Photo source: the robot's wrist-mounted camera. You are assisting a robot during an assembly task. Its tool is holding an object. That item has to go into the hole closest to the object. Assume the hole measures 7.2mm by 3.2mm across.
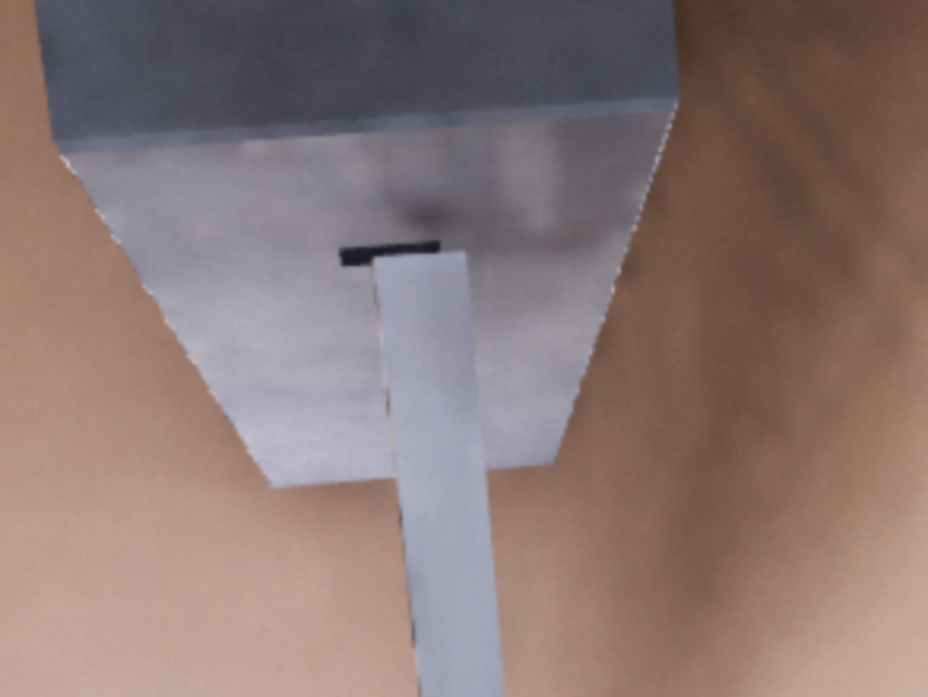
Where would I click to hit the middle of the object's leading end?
(418, 257)

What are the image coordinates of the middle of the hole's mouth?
(389, 254)

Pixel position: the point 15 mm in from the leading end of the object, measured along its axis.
(442, 499)

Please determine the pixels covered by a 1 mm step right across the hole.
14.1

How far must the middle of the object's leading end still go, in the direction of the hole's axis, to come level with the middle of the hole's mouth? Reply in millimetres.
3.4 mm

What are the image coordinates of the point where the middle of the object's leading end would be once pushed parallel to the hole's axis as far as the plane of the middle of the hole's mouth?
(412, 202)

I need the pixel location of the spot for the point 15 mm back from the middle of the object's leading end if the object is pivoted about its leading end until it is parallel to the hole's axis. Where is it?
(442, 494)

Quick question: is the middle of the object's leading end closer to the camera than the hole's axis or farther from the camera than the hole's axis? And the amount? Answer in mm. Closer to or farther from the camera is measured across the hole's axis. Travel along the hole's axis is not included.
7.8 mm closer

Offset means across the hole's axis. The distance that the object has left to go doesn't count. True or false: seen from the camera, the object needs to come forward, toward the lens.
False

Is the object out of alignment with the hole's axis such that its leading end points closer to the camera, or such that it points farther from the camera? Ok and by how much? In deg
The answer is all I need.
12° closer

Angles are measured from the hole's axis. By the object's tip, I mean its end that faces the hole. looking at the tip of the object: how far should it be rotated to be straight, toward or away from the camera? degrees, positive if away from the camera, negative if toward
+12°
